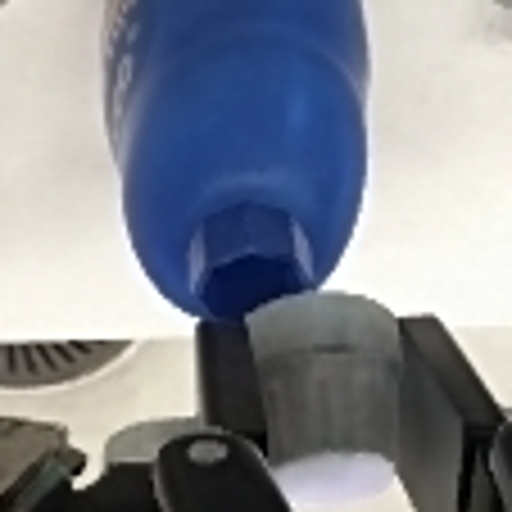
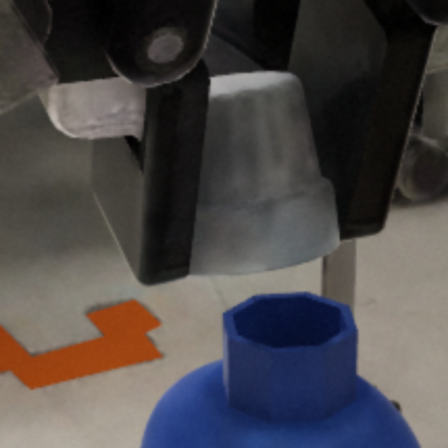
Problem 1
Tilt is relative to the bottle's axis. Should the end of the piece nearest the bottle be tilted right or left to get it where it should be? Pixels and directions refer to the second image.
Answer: left
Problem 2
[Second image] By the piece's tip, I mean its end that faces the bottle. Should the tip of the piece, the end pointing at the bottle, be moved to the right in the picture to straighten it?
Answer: No
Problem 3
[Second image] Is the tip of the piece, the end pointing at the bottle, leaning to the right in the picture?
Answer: Yes
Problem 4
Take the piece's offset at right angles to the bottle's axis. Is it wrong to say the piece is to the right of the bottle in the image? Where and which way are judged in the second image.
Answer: Yes
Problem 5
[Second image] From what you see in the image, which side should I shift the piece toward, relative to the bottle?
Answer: The right
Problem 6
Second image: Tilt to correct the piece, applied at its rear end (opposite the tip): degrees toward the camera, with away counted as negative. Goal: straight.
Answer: 13°
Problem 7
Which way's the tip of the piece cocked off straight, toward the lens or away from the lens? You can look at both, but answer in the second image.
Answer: Toward
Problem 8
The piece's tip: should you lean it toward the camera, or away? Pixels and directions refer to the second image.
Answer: away
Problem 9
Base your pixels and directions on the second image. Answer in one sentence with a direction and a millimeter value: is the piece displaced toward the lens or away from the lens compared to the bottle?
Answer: It is displaced 8 mm toward the lens.
